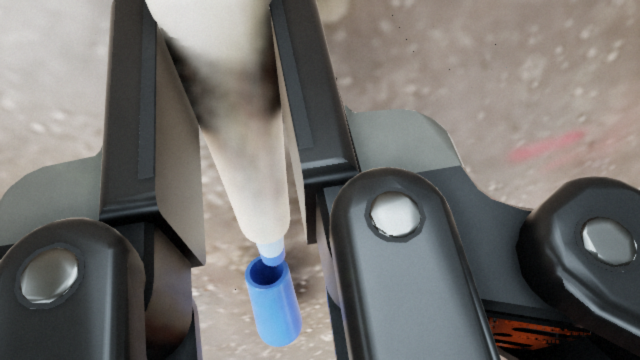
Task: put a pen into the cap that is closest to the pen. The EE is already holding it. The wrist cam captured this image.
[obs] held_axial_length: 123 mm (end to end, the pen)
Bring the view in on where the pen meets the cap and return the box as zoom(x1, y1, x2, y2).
zoom(190, 180, 320, 310)
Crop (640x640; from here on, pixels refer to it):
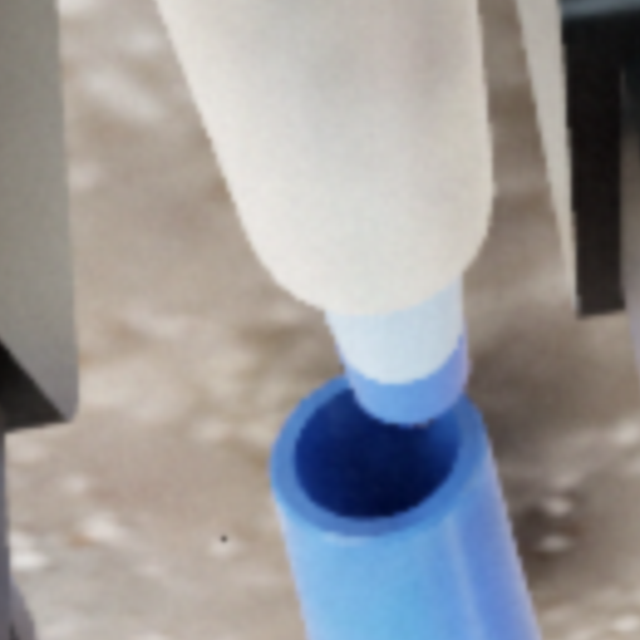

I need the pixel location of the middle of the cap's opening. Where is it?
(377, 447)

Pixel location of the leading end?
(420, 416)

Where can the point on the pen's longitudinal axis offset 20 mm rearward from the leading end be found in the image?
(387, 272)

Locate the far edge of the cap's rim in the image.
(362, 382)

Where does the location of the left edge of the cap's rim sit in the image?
(293, 470)

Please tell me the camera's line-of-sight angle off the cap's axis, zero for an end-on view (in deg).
37.5

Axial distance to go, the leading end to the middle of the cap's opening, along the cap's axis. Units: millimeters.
2 mm

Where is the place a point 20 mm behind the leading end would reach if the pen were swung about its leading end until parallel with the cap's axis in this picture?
(375, 213)

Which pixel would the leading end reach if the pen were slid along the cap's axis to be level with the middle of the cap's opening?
(425, 436)

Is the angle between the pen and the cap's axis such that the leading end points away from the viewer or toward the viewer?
away

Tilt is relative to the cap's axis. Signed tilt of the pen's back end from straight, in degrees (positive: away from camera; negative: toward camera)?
-12.7°
